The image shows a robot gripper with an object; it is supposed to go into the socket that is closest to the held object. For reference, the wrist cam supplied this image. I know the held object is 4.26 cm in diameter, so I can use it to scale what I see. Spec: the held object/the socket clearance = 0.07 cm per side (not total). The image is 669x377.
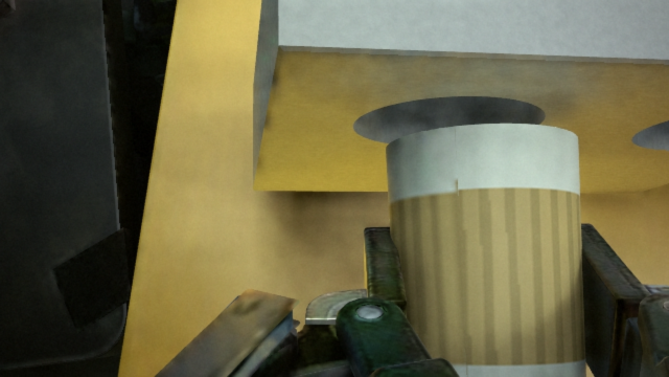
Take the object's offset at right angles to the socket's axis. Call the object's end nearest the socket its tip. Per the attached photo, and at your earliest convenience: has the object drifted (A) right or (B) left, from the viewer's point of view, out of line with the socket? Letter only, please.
A

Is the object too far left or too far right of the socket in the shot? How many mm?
Right, 7.1 mm

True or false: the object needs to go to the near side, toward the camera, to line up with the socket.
False

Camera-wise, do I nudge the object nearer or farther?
farther

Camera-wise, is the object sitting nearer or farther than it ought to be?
nearer
